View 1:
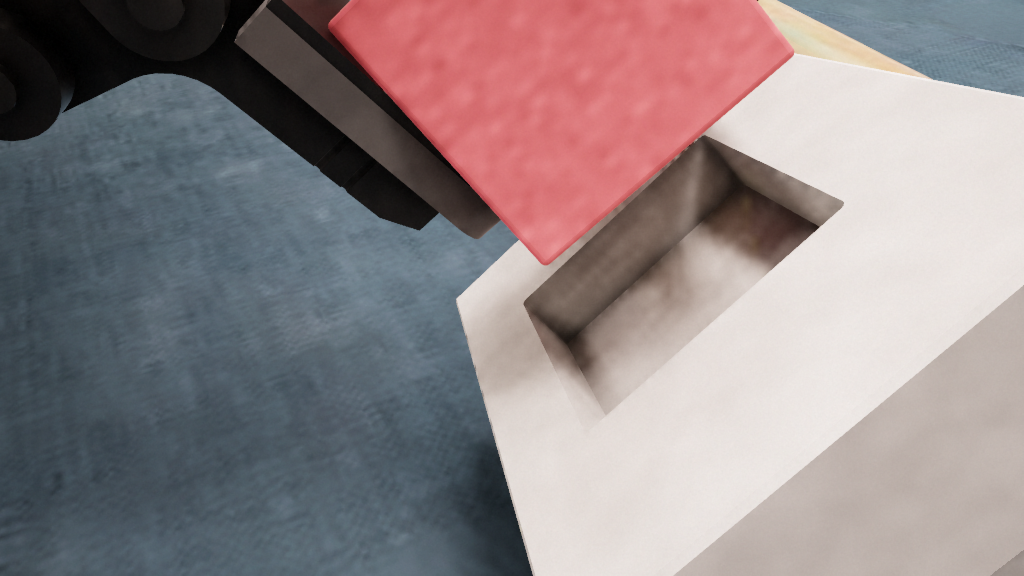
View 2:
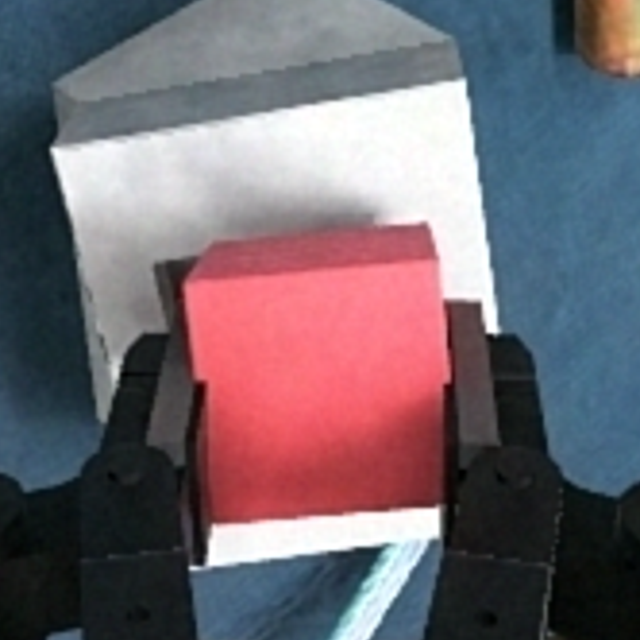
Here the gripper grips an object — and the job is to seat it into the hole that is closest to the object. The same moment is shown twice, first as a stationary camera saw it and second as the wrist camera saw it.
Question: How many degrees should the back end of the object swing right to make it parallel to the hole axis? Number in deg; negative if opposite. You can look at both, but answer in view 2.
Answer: 1
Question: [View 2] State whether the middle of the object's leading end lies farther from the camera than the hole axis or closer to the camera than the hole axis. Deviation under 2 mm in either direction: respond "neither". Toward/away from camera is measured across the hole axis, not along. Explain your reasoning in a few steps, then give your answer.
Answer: View 2: leading end at (329, 339), hole at (283, 348)
View 1: leading end at (643, 150), hole at (653, 262)
Let g be the gap along the axis, d the offset away from view 2's camera, and s the offset to the right in view 2
s ≈ 7.5 mm
In view 2 it looks -2.1 mm out along the axis: 0.44 g + 0.9 d - 0.03 s = -2.1
In view 1 it looks 11.7 mm out along the axis: 0.87 g - 0.47 d - 0.11 s = 11.7
Solving: g = 10.5 mm, d = -7.2 mm
=> Closer
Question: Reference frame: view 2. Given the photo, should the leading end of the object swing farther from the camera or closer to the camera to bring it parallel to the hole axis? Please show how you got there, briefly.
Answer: Leading end at (329, 339)
30 mm back along its center line: (324, 386)
If it were straight, that would be at (325, 431)
The difference has a component of 41.7 px closer to the camera
At about 6.26 px/mm, that's 41.7 / 6.26 = 6.7 mm
Its back end leans asin(6.7 / 30) = 13° that way, so its leading end points farther from the camera
=> Closer
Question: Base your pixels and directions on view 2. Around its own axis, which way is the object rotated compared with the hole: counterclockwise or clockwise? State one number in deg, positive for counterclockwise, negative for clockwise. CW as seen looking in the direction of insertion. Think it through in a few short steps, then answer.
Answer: Across its leading end, its midline runs from (221, 349) to (438, 330)
Matched to the hole, that would run from (222, 356) to (437, 322)
So it's rolled about 4° clockwise
=> -4
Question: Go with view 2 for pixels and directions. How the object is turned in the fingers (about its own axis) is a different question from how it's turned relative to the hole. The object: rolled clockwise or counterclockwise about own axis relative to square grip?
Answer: Counterclockwise
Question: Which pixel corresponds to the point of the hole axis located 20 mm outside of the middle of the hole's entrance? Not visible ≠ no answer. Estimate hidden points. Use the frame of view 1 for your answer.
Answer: (555, 156)
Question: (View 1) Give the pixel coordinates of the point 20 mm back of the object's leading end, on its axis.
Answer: (543, 30)
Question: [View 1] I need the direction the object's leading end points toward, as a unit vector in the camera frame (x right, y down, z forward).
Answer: [0.67, 0.72, 0.19]
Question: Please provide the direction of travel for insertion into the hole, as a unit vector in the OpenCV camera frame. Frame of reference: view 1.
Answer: [0.67, 0.63, 0.39]
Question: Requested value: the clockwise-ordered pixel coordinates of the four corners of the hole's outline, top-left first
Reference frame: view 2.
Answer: (151, 263), (375, 228), (409, 428), (198, 458)
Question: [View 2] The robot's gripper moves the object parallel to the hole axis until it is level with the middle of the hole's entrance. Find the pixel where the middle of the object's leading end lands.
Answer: (331, 312)
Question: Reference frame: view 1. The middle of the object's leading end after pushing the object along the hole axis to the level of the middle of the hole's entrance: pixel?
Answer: (689, 204)
